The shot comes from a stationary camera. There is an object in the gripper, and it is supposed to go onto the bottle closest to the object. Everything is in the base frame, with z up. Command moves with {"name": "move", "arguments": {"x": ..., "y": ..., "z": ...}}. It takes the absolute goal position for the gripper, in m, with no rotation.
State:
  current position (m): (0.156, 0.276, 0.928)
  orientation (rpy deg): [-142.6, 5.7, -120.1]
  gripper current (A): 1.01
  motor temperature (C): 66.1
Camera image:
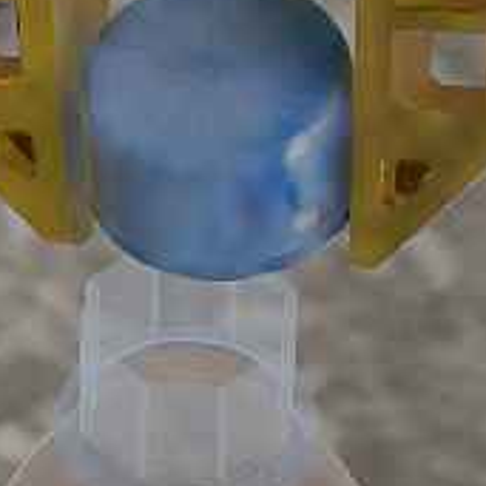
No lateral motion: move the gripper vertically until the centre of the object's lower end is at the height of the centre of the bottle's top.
{"name": "move", "arguments": {"x": 0.156, "y": 0.276, "z": 0.904}}
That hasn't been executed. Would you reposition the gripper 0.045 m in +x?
{"name": "move", "arguments": {"x": 0.201, "y": 0.276, "z": 0.928}}
